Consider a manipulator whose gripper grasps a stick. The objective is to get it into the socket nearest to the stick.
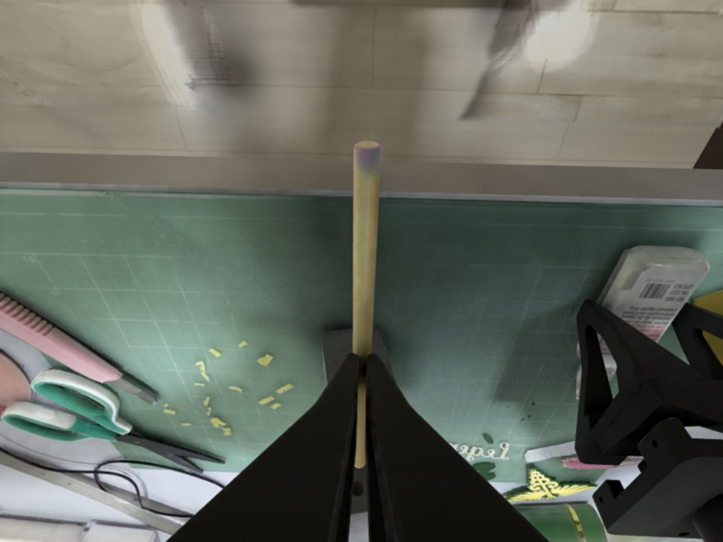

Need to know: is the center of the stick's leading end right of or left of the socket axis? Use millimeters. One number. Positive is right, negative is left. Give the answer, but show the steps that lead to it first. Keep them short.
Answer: Leading end at (359, 461), socket at (357, 488)
Gap along the axis ≈ 19.7 mm
Pushed straight in, it lands at (358, 483)
Its miss has a component of 1.4 px right
Scale that way ≈ 2.33 px/mm
Offset = 1.4 / 2.33 = 0.6 mm
Answer: 0.6
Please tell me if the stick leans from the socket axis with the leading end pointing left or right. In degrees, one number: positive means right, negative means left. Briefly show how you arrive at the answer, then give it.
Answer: Leading end at (359, 461)
50 mm back along its center line: (361, 385)
If it were straight, that would be at (360, 386)
The difference has a component of 0.7 px right
At about 3.16 px/mm, that's 0.7 / 3.16 = 0.2 mm
Its back end leans asin(0.2 / 50) = 0° that way
Answer: 0
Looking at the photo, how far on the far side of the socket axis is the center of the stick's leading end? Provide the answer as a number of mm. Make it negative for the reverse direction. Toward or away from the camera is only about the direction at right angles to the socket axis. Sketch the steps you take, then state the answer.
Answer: Leading end at (359, 461), socket at (357, 488)
Gap along the axis ≈ 19.7 mm
Pushed straight in, it lands at (358, 483)
Its miss has a component of 4.8 px away from the camera
Scale that way ≈ 2.49 px/mm
Offset = 4.8 / 2.49 = 1.9 mm
Answer: 1.9
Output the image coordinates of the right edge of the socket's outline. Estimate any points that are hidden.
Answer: (364, 488)
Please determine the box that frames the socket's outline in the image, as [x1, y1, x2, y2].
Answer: [350, 480, 364, 496]
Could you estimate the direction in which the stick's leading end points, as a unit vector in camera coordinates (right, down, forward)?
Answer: [-0.02, 0.79, 0.61]
